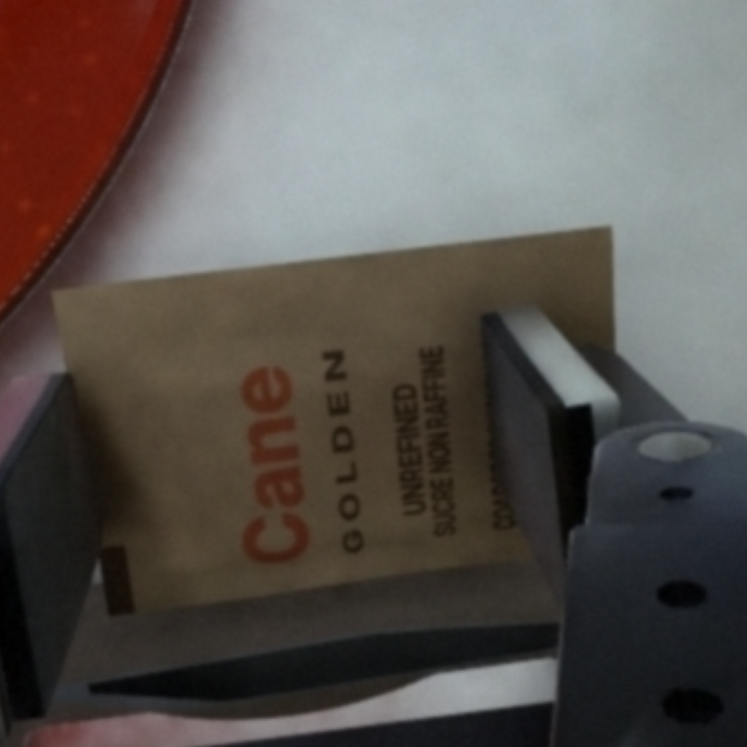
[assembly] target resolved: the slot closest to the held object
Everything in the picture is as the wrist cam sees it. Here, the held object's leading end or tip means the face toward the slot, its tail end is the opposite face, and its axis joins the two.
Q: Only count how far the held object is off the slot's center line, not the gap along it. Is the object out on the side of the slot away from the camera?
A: Yes
